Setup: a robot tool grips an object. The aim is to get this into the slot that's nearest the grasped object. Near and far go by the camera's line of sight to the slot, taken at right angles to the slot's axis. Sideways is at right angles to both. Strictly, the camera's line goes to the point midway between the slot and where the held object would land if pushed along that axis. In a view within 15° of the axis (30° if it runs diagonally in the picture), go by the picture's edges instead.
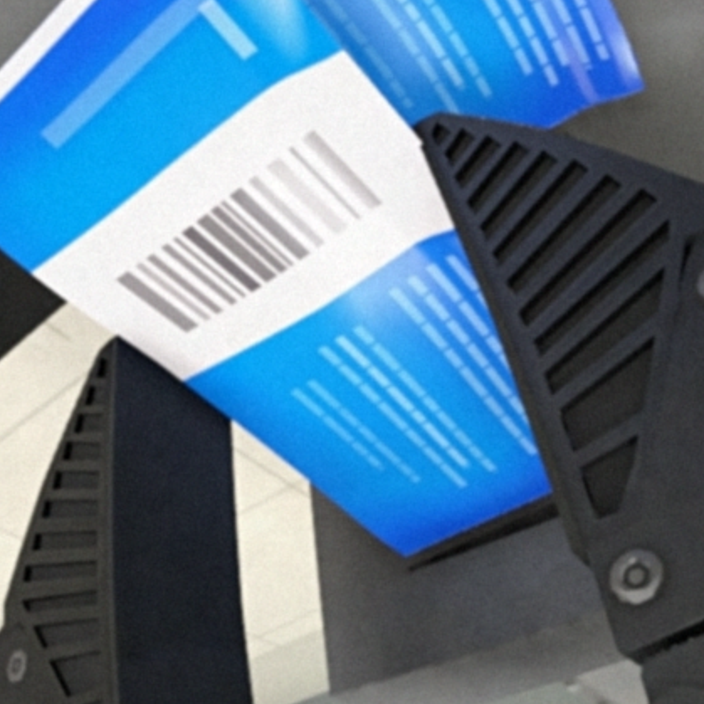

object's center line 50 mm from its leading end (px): [383, 372]
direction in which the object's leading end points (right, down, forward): [0.54, 0.48, 0.69]

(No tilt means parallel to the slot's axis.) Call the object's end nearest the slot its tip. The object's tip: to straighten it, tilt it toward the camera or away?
Away, by 7°.

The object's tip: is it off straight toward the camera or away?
Toward, by 7°.
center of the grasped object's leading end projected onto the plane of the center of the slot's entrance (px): [528, 513]
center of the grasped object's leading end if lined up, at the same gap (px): [517, 513]
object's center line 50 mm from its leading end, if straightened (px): [398, 393]
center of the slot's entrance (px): [524, 520]

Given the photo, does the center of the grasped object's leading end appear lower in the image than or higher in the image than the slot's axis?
higher

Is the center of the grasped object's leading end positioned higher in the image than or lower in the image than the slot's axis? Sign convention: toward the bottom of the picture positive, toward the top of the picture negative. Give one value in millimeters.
-1.6
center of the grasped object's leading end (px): [521, 506]
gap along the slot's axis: 4.0 mm
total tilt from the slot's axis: 7°
